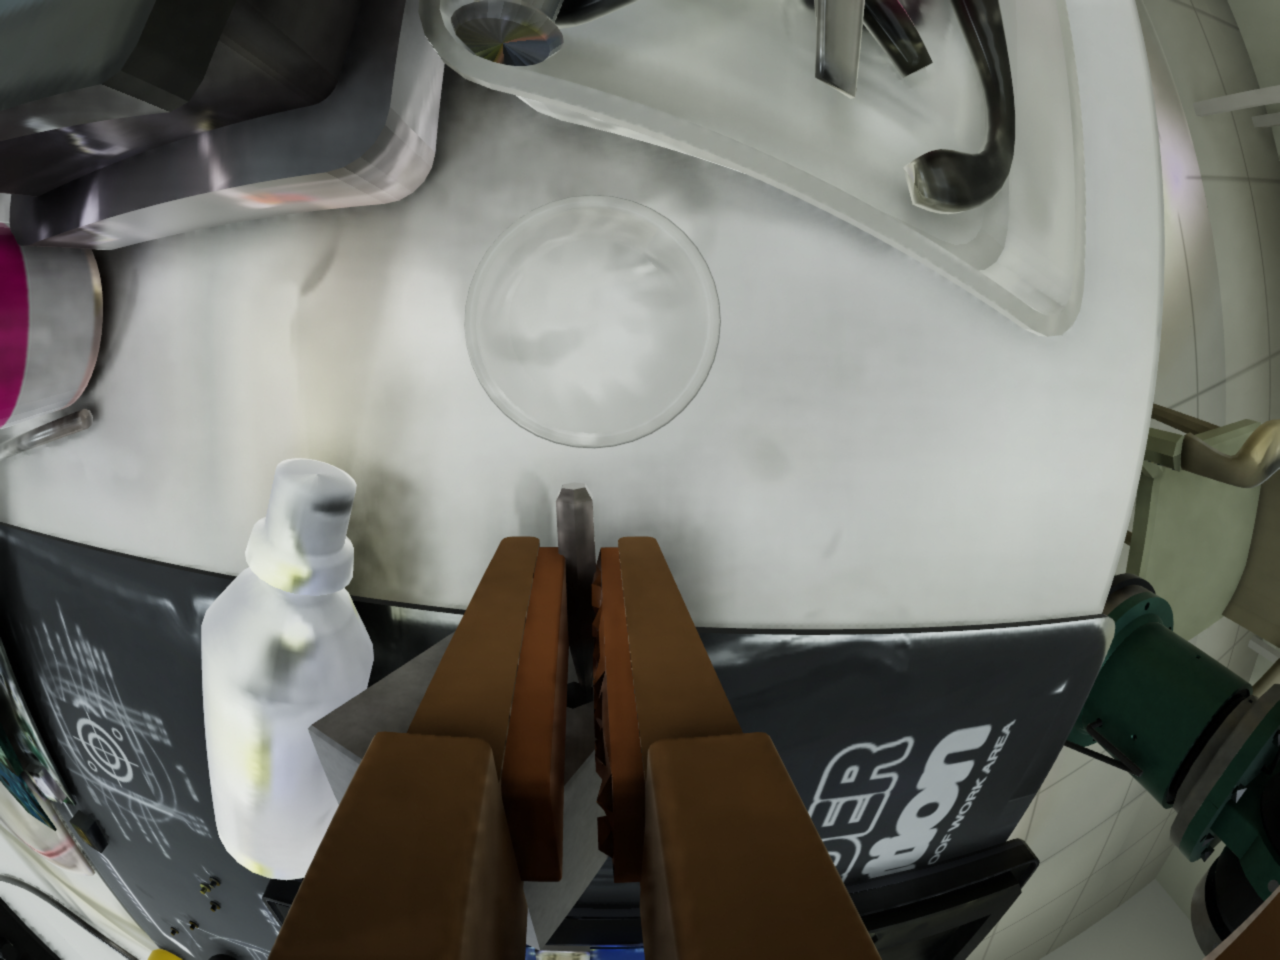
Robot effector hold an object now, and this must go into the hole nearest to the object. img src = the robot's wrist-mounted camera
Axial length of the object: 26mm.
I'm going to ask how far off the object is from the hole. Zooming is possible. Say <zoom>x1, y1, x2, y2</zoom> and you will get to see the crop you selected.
<zoom>450, 460, 790, 800</zoom>
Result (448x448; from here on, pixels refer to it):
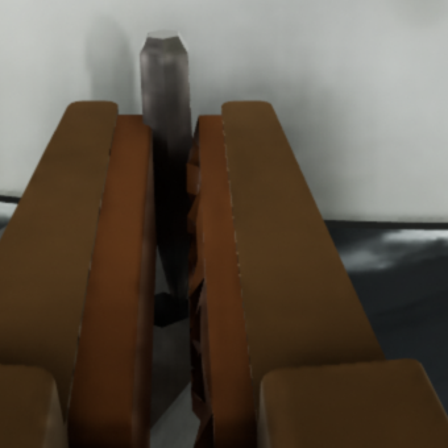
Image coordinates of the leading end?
(179, 302)
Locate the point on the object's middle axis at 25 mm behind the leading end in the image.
(164, 49)
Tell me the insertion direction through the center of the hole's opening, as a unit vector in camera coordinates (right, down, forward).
[0.00, 0.96, 0.27]
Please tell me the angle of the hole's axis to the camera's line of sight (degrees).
53 deg
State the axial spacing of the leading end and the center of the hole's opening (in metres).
0.0006 m
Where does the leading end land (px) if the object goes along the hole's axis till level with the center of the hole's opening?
(179, 308)
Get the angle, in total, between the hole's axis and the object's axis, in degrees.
1 deg
